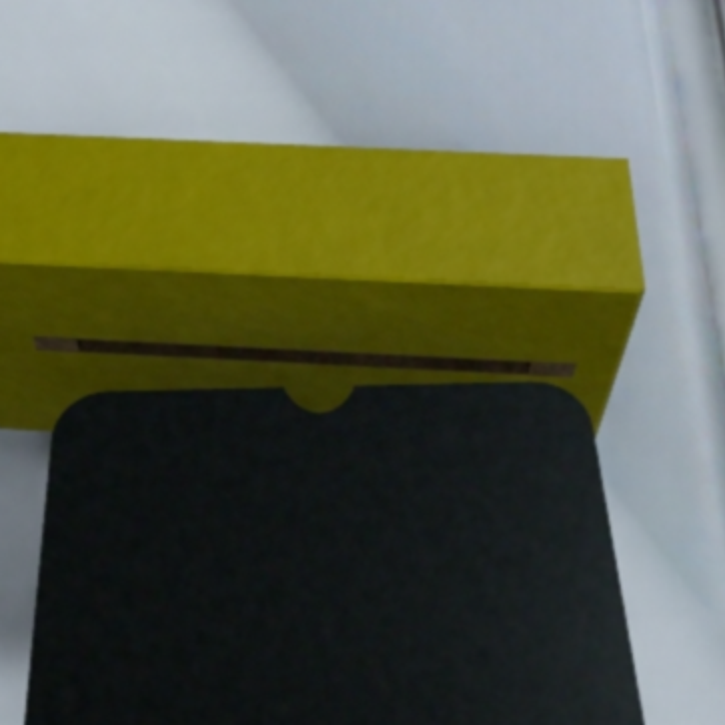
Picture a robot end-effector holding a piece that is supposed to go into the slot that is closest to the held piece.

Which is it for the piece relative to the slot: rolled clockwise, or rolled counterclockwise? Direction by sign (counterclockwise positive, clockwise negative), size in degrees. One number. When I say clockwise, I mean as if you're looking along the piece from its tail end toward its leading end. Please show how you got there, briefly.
Across its leading end, its midline runs from [77, 394] to [562, 383]
Matched to the slot, that would run from [76, 392] to [561, 385]
So it's rolled about 1° counterclockwise
Final answer: 1

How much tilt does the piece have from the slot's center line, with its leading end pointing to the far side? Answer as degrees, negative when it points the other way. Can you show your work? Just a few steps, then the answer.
If it were straight, the piece would be seen about 57° from end-on
It's seen about 59° from end-on
Its tail end leans 59 - 57 = 2° to the far side, so its leading end points to the near side
Final answer: -2

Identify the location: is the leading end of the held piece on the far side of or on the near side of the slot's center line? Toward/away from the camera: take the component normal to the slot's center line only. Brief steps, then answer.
Leading end at [318, 389], slot at [301, 356]
Gap along the axis ≈ 24.8 mm
Pushed straight in, it lands at [326, 250]
Its miss has a component of 107.5 px to the near side
Scale that way ≈ 3.82 px/mm
Offset = 107.5 / 3.82 = 28.1 mm
Final answer: near side
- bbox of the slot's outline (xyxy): [76, 339, 530, 374]
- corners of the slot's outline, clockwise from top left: [76, 339], [530, 362], [527, 374], [79, 351]
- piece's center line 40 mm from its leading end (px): [329, 674]
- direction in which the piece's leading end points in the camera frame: [-0.01, -0.80, 0.60]
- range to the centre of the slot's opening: 22.8 cm
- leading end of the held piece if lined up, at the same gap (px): [293, 489]
